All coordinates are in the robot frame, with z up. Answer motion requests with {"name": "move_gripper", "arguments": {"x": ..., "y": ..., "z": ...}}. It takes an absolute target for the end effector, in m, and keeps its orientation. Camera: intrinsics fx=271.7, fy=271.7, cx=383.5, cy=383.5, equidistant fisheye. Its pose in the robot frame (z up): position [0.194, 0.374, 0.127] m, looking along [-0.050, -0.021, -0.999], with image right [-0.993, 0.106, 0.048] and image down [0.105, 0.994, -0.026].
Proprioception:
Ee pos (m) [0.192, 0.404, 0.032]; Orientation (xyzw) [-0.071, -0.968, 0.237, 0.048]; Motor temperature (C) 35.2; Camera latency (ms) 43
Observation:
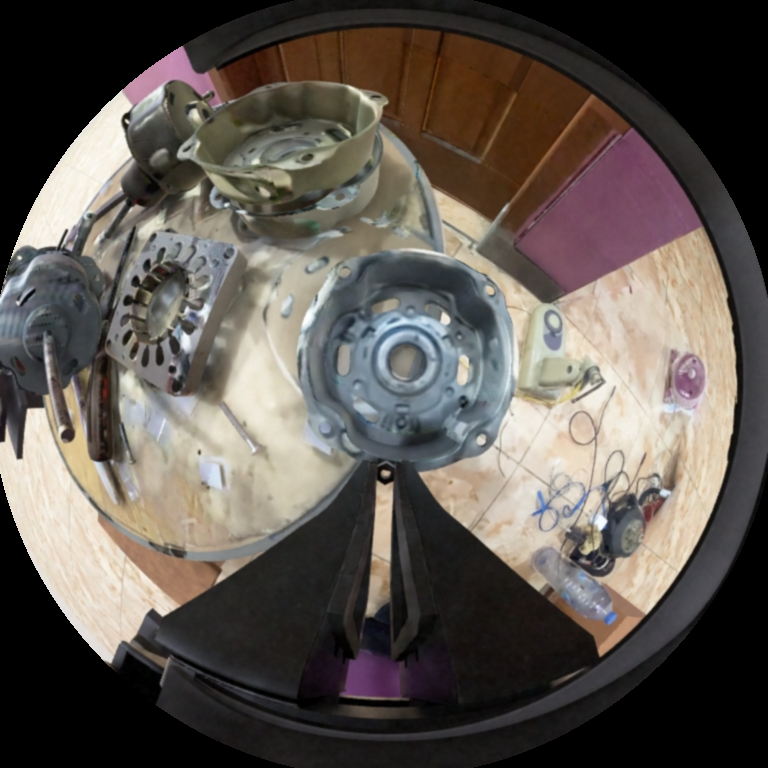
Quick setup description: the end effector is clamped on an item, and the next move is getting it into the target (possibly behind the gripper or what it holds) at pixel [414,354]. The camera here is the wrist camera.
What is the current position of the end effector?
[0.192, 0.404, 0.032]

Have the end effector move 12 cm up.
{"name": "move_gripper", "arguments": {"x": 0.192, "y": 0.404, "z": 0.152}}

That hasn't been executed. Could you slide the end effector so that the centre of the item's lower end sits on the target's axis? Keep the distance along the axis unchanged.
{"name": "move_gripper", "arguments": {"x": 0.177, "y": 0.362, "z": 0.032}}
